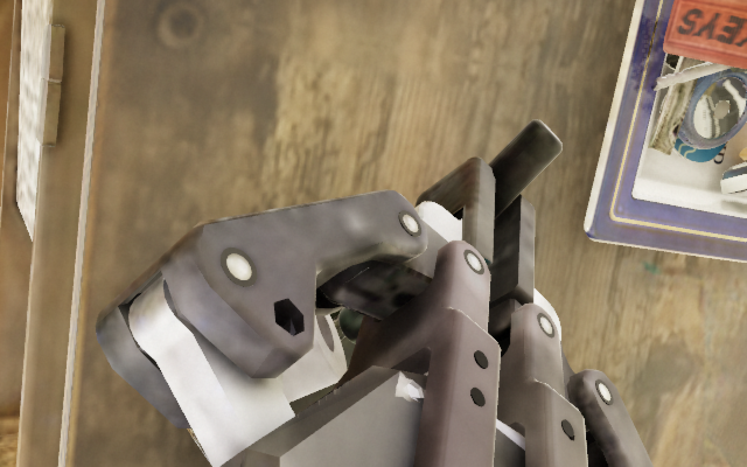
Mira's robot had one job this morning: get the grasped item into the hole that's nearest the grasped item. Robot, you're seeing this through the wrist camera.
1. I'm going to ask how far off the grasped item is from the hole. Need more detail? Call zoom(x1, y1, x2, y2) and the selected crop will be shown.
zoom(280, 290, 400, 410)
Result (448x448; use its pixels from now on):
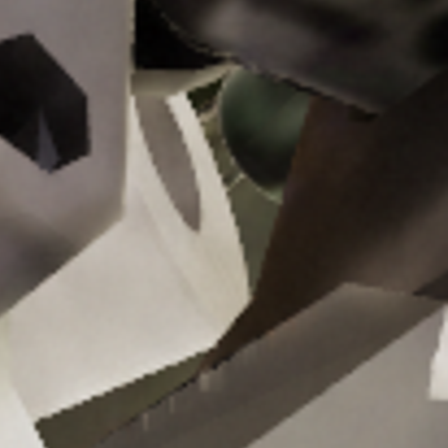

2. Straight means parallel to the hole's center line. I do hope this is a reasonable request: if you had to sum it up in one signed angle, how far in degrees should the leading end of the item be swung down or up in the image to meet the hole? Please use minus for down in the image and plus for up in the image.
+20°

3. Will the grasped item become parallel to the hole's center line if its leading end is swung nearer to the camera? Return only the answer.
yes

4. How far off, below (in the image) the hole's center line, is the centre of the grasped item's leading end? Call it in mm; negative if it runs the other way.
3.0

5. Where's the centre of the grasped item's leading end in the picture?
(256, 154)

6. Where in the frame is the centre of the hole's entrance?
(167, 146)

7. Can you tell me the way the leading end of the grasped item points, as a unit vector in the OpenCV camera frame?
[-0.67, 0.69, 0.27]

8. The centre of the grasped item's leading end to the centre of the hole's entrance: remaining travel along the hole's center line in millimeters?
6.0 mm

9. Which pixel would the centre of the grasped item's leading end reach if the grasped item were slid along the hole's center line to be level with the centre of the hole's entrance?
(178, 187)
